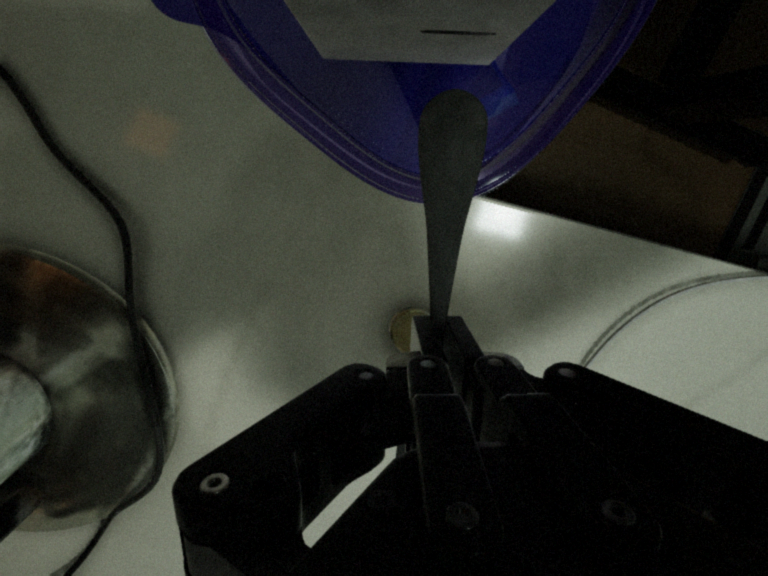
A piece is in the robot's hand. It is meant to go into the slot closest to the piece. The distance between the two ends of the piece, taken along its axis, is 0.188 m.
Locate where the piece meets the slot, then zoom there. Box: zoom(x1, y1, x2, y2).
zoom(280, 0, 710, 430)
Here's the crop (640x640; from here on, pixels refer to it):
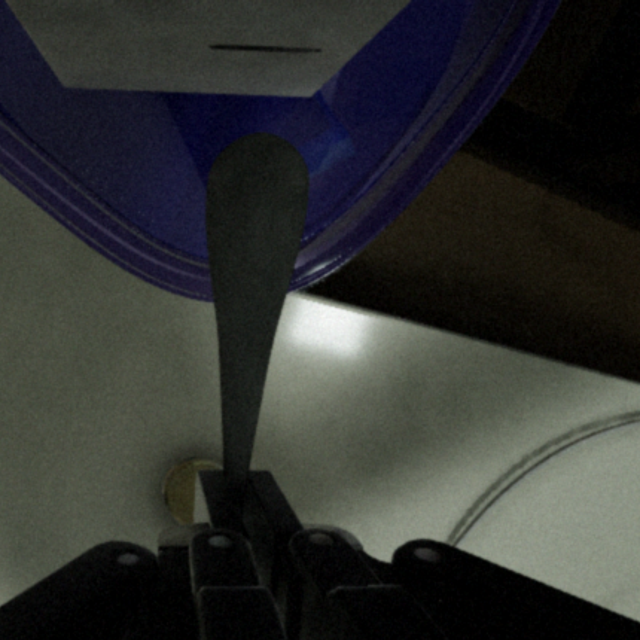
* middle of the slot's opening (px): (265, 48)
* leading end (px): (262, 132)
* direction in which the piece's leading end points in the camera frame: [0.03, -0.93, -0.36]
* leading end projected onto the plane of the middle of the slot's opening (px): (269, 41)
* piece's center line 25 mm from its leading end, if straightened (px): (252, 255)
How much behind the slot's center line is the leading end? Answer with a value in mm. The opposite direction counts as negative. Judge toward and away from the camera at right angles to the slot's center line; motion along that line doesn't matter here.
-5.4
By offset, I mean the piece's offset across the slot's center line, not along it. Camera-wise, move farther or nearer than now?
Farther
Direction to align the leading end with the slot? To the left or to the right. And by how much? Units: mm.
0.8 mm left
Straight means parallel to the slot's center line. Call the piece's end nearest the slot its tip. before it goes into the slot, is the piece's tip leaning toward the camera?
yes
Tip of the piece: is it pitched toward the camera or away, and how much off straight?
Toward, 4°
